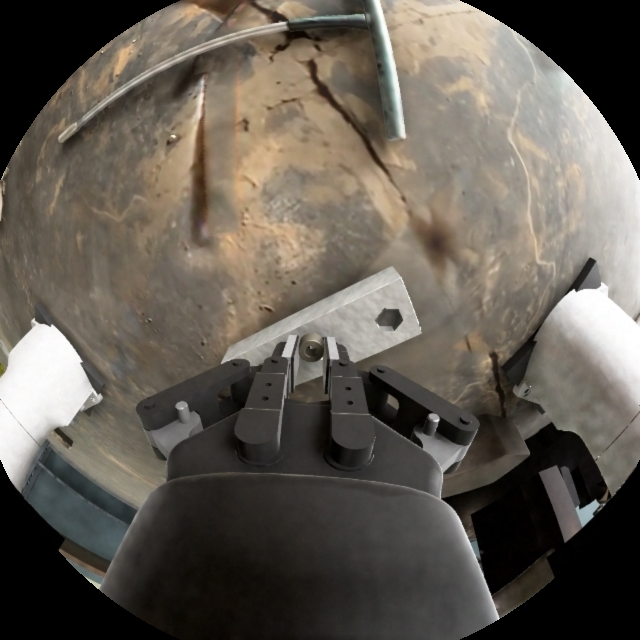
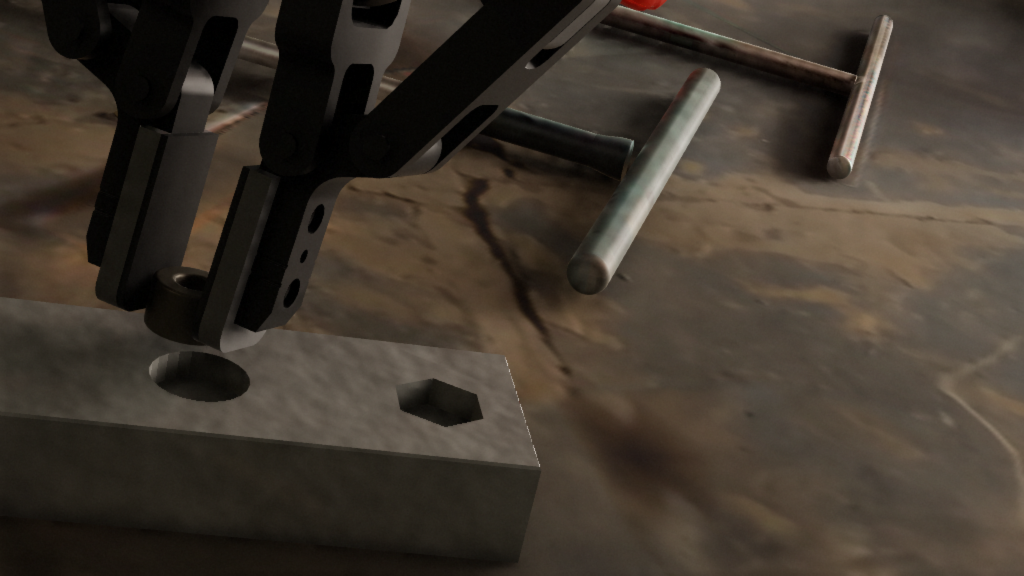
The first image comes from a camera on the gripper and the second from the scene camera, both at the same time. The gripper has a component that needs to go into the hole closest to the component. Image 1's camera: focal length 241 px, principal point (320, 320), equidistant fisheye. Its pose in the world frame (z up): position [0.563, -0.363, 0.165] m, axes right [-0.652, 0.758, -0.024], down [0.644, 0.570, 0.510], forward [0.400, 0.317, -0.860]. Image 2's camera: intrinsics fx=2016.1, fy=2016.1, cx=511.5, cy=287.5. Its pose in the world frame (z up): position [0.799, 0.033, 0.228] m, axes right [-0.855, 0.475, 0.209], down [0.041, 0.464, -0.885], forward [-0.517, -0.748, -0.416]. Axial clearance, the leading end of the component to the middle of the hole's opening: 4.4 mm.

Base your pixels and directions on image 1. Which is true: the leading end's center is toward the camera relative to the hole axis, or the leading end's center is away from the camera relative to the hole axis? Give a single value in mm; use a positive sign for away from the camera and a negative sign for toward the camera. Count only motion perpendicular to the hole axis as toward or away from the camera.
-8
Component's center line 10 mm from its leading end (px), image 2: (194, 284)
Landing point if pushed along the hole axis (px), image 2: (180, 347)
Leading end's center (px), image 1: (311, 343)
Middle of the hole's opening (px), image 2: (199, 375)
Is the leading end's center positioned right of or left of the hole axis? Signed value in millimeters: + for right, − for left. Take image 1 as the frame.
-9
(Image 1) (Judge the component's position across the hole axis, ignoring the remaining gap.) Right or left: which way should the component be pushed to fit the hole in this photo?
It should be pushed to the right.
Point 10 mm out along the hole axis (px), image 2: (207, 332)
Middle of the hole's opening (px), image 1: (324, 348)
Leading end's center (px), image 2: (183, 328)
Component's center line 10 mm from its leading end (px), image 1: (311, 351)
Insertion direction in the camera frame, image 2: [-0.21, 0.89, 0.42]
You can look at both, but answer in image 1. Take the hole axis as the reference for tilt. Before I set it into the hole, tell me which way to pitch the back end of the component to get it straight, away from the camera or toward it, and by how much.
Away from the camera by 6.4°
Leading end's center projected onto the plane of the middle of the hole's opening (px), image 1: (312, 339)
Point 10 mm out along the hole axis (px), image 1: (324, 357)
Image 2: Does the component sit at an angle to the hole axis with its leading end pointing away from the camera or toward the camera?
Toward
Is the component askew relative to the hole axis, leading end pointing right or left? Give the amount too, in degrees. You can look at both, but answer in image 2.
Left, 3.9°
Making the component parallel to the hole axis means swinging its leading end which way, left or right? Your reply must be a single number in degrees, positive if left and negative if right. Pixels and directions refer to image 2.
-3.9
